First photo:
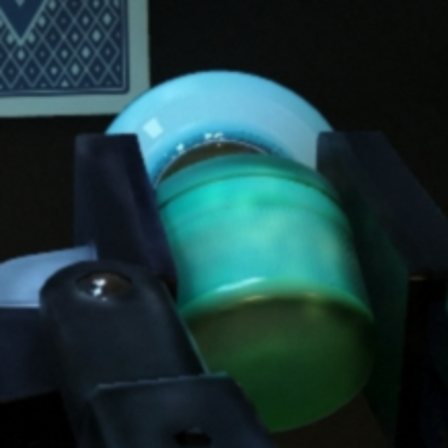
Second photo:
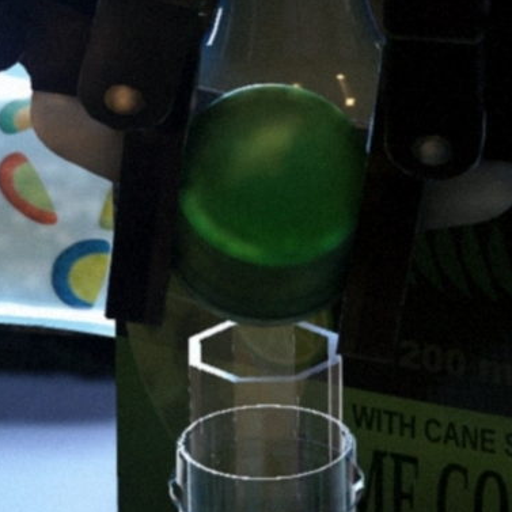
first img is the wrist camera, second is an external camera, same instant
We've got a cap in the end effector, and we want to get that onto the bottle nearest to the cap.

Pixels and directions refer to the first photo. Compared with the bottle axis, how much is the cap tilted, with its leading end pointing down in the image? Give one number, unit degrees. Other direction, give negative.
-42
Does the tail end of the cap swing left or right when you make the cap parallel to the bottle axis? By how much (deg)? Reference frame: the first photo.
Left, 7°
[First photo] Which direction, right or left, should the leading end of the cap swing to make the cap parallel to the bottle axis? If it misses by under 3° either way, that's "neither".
Right
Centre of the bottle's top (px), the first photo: (230, 225)
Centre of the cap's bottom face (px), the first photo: (235, 232)
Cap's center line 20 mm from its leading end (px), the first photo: (266, 365)
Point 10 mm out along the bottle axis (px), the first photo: (232, 230)
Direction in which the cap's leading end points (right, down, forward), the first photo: [-0.01, -0.63, 0.77]
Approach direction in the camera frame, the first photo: [0.16, 0.04, 0.99]
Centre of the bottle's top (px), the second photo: (264, 349)
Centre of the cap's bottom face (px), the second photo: (264, 236)
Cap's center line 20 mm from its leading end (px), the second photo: (273, 170)
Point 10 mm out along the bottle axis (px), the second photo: (263, 278)
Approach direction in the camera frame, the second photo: [0.01, 0.91, 0.42]
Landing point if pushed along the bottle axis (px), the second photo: (265, 349)
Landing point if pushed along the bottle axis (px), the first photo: (231, 225)
